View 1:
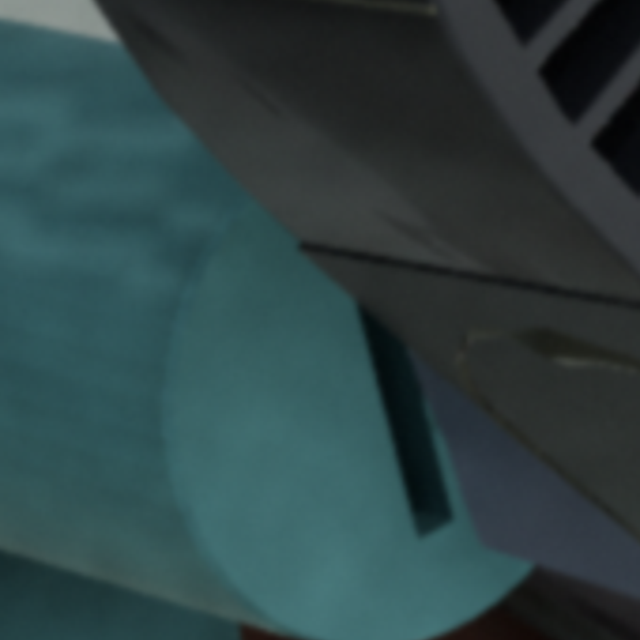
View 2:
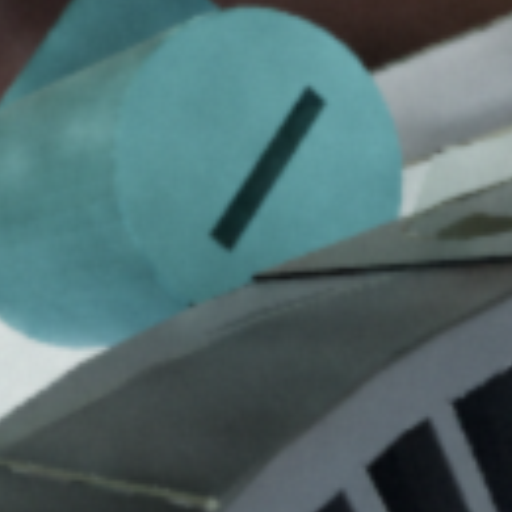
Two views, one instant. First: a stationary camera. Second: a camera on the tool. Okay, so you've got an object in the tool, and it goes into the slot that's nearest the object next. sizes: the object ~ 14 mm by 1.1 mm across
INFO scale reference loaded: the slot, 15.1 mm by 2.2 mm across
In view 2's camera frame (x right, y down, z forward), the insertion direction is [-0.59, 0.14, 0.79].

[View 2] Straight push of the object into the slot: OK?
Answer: Not yet. Twist the object 8 degrees clockwise, as seen from its tail end. Move the object 8 mm up in the image and 2 mm toward the camera. Then guide it straight in.
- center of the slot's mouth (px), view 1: x=397, y=383
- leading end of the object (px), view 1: x=439, y=408
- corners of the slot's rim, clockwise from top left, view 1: x=340, y=243, x=377, y=225, x=454, y=520, x=418, y=539
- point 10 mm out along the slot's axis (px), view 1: x=526, y=416
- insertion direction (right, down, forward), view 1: [-0.61, -0.19, 0.77]
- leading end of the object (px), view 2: x=406, y=242
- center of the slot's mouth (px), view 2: x=269, y=166
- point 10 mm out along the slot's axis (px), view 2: x=338, y=148
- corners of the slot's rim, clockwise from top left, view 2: x=307, y=84, x=326, y=102, x=230, y=252, x=209, y=235
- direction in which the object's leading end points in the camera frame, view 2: [-0.61, 0.17, 0.78]
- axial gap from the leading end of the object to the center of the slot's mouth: 14 mm
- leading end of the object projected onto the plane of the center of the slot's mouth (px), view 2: x=306, y=258
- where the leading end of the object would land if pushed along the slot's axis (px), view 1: x=264, y=363
